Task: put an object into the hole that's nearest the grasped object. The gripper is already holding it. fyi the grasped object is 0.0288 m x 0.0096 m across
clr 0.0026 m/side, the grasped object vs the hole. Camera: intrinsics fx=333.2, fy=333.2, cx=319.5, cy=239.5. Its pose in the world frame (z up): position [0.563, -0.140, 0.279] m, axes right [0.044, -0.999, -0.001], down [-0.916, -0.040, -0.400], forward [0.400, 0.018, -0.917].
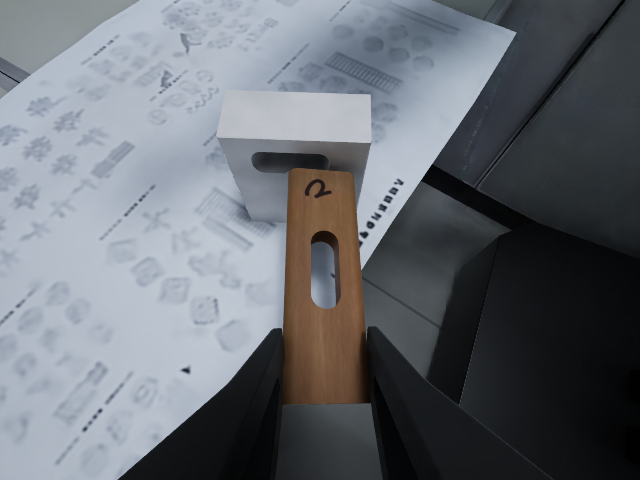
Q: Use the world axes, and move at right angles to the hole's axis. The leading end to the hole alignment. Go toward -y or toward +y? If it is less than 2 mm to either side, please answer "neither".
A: +y

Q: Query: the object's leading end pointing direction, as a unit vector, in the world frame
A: [1.00, 0.06, -0.06]

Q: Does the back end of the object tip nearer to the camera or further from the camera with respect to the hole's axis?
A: Nearer

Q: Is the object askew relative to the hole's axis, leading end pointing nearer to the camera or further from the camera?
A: Further

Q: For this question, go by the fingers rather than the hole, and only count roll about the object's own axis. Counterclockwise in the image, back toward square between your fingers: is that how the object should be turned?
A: Yes

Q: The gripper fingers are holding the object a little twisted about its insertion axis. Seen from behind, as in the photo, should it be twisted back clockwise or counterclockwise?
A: Counterclockwise

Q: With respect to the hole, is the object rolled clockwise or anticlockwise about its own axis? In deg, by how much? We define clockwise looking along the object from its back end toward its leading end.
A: Clockwise, 8°

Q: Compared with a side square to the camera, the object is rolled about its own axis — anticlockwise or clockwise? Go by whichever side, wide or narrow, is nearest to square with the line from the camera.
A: Clockwise

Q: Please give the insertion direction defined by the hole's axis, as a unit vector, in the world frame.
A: [1.00, 0.00, 0.00]

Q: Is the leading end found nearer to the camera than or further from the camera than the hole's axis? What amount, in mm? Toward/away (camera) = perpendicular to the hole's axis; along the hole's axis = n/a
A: Further, 1.5 mm

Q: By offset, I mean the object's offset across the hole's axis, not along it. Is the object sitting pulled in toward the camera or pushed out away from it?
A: Pushed out away from the camera, 1.5 mm.

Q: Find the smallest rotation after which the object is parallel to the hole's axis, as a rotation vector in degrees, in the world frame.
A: [0, -3, -3]

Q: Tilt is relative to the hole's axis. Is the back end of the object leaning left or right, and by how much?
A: Right, 3°

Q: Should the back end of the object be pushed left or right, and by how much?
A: Left, 3°
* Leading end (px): [321, 176]
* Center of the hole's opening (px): [290, 163]
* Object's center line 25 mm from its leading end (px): [322, 226]
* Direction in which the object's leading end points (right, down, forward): [-0.02, -0.89, 0.45]
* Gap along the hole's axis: 4.4 mm
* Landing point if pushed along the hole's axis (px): [321, 168]
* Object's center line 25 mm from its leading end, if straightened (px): [318, 228]
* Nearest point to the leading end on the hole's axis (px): [289, 172]
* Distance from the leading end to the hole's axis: 13.8 mm
